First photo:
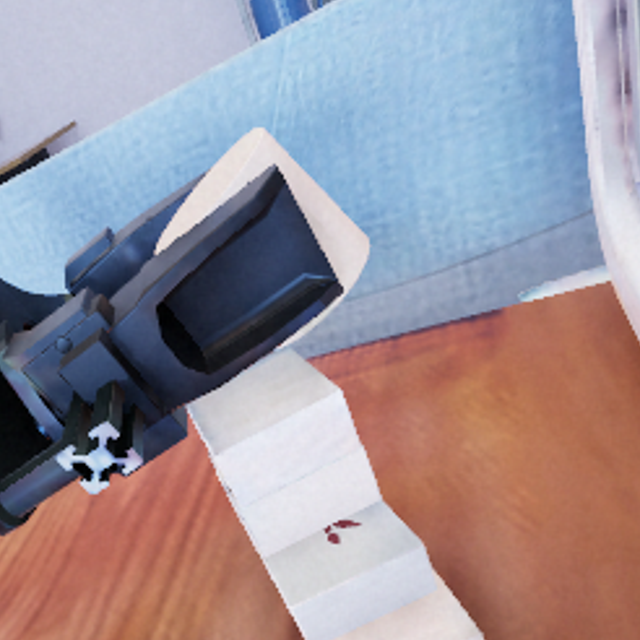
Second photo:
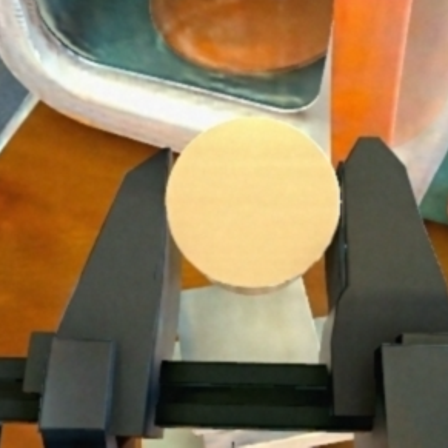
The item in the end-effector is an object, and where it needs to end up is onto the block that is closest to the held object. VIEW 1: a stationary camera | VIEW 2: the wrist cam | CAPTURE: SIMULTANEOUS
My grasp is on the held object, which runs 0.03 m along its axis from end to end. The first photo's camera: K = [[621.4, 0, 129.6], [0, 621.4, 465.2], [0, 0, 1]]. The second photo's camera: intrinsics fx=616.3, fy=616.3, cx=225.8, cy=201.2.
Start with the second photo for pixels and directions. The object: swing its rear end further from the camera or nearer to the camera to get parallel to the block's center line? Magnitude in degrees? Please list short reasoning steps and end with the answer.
Lower end at [252, 226]
20 mm back along its center line: [252, 210]
If it were straight, that would be at [254, 170]
The difference has a component of 34.7 px nearer to the camera
At about 4.4 px/mm, that's 34.7 / 4.4 = 7.9 mm
Its rear end leans asin(7.9 / 20) = 23° that way, so its lower end points further from the camera
Answer: Further, 23 degrees
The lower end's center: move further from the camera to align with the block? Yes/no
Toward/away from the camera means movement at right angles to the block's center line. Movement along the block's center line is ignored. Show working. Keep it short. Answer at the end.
The second photo: lower end at [252, 226], block at [248, 339]
The first photo: lower end at [309, 293], block at [254, 395]
Let g be the gap along the axis, d the offset away from the second photo's camera, and s the offset to the right in the second photo
s ≈ 0.0 mm
In the second photo it looks 23.7 mm out along the axis: 0.37 g + 0.93 d = 23.7
In the first photo it looks 14.7 mm out along the axis: 0.88 g - 0.04 d - 0.47 s = 14.7
Solving: g = 17.5 mm, d = 18.5 mm
Answer: No
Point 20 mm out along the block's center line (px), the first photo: [221, 320]
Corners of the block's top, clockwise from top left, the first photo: [182, 400], [288, 344], [343, 389], [214, 456]
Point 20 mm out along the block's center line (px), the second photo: [249, 300]
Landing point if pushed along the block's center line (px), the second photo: [250, 264]
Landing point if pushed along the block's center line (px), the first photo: [334, 363]
